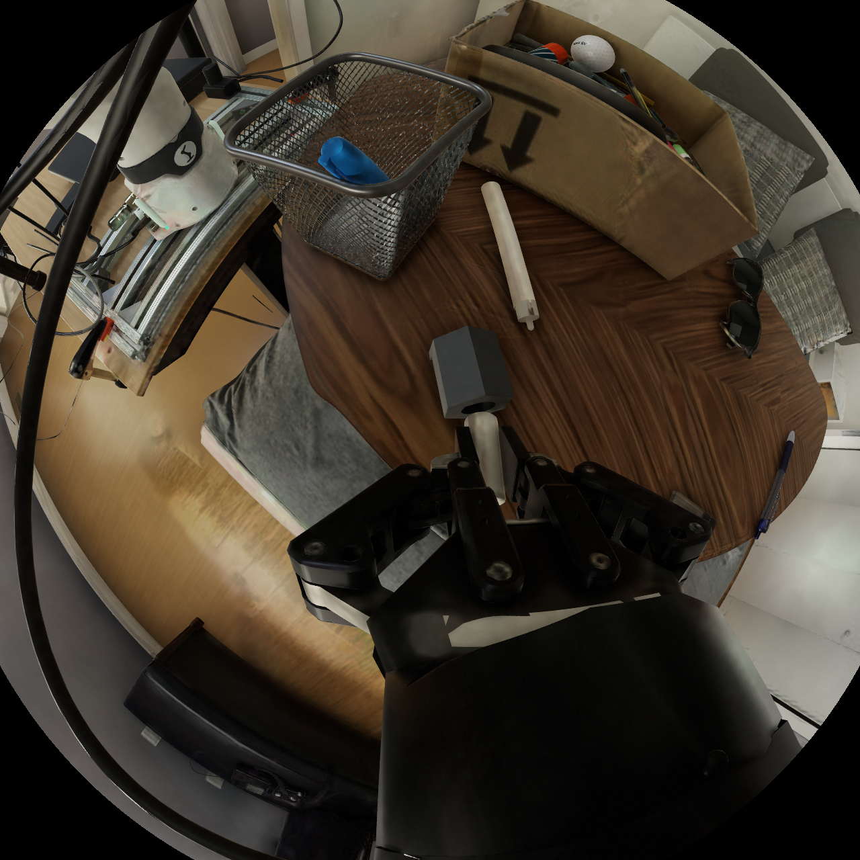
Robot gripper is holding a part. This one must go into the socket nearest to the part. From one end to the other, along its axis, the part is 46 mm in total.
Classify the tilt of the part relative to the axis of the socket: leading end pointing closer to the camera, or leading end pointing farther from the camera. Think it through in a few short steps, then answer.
If it were straight, the part would be seen about 76° from end-on
It's seen about 59° from end-on
Its back end leans 76 - 59 = 17° closer to the camera, so its leading end points farther from the camera
Answer: Farther
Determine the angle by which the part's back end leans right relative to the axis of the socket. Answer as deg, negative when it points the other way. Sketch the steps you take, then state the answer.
Leading end at x=480, y=419
30 mm back along its center line: x=484, y=472
If it were straight, that would be at x=492, y=475
The difference has a component of 6.5 px left
At about 2.0 px/mm, that's 6.5 / 2.0 = 3.2 mm
Its back end leans asin(3.2 / 30) = 6° that way, so its leading end points right
Answer: -6
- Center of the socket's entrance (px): x=478, y=408
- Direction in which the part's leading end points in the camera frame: [-0.01, -0.87, 0.50]
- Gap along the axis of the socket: 6.3 mm
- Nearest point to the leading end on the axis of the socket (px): x=480, y=419
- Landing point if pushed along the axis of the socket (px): x=477, y=408
